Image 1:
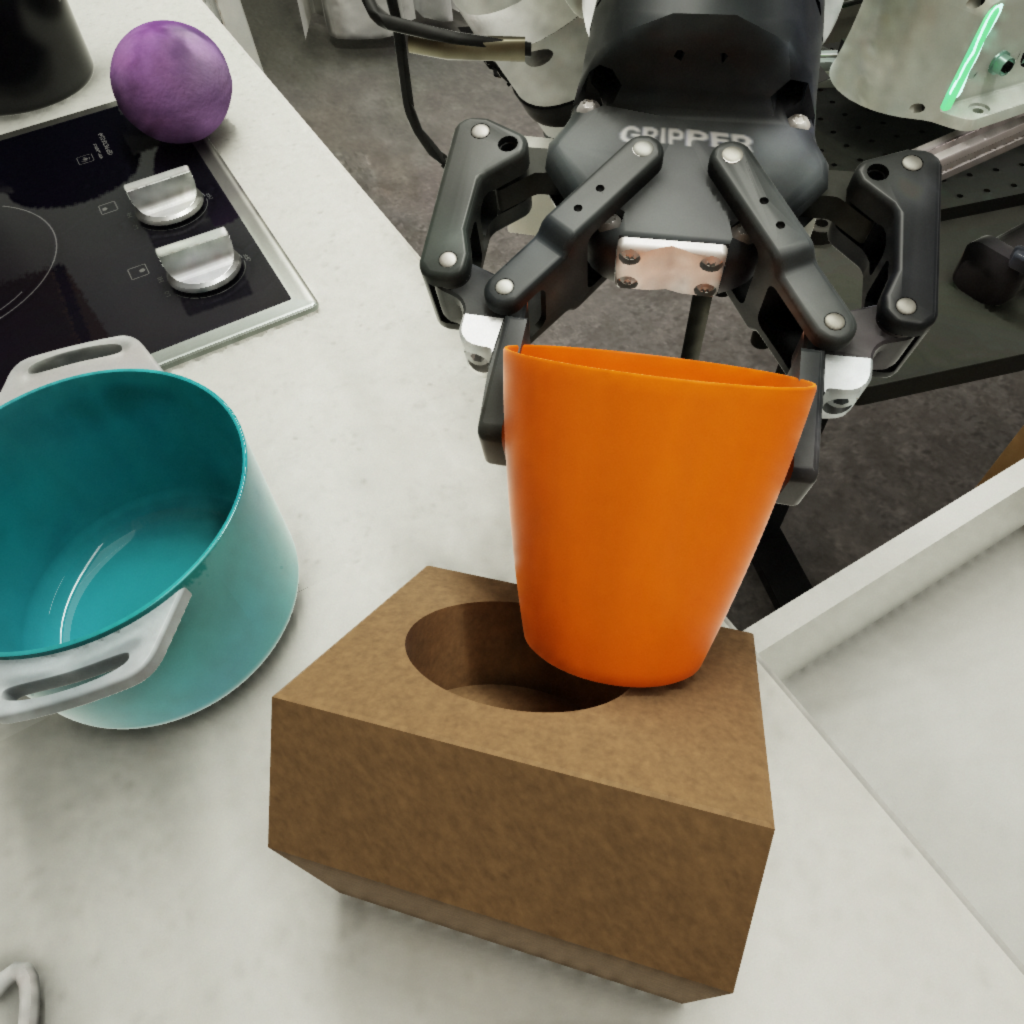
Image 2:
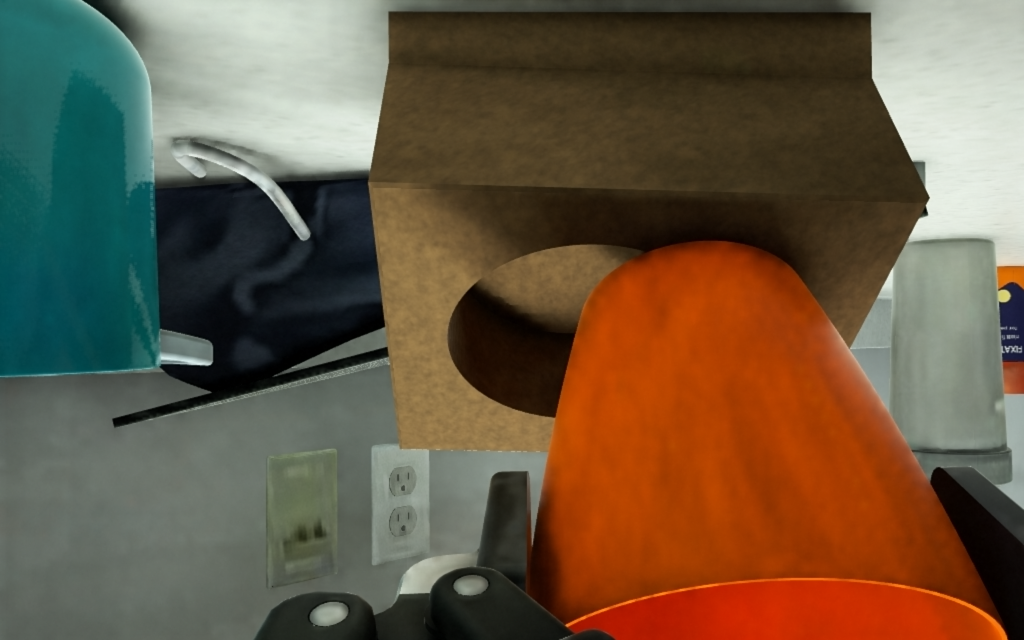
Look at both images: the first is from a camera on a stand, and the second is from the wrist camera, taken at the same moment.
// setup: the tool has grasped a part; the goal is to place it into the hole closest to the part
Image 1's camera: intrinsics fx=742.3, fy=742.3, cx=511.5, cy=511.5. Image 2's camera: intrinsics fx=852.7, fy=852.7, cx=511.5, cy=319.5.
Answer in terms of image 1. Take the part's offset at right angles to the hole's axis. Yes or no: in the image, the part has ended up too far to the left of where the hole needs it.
No
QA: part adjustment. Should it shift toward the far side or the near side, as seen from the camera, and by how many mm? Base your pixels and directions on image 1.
Near side, 9 mm
